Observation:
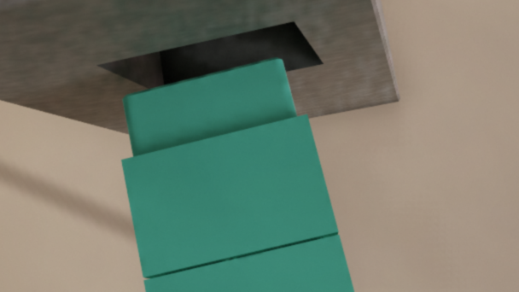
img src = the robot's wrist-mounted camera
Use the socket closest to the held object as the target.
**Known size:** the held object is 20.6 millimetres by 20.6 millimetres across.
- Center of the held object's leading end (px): (211, 97)
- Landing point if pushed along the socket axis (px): (206, 68)
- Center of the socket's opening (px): (220, 64)
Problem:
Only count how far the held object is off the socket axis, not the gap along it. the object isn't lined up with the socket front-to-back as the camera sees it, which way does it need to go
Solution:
forward, toward the camera
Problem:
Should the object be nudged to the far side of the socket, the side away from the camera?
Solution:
No
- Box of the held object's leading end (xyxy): [119, 54, 287, 132]
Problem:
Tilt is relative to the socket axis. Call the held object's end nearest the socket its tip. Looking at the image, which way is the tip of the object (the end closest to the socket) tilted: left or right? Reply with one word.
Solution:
left
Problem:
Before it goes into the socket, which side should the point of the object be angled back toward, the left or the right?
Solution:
It should be angled back toward the right.
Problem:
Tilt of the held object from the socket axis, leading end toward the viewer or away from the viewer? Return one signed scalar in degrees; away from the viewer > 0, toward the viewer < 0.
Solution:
6
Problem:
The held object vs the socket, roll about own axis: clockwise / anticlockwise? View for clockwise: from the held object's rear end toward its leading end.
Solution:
Clockwise
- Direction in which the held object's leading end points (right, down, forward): [-0.21, -0.94, 0.28]
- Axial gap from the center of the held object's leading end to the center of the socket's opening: 0.004 m
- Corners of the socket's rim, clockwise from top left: (96, 65), (293, 21), (323, 63), (165, 96)
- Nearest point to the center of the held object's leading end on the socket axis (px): (224, 93)
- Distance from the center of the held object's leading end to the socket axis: 0.002 m
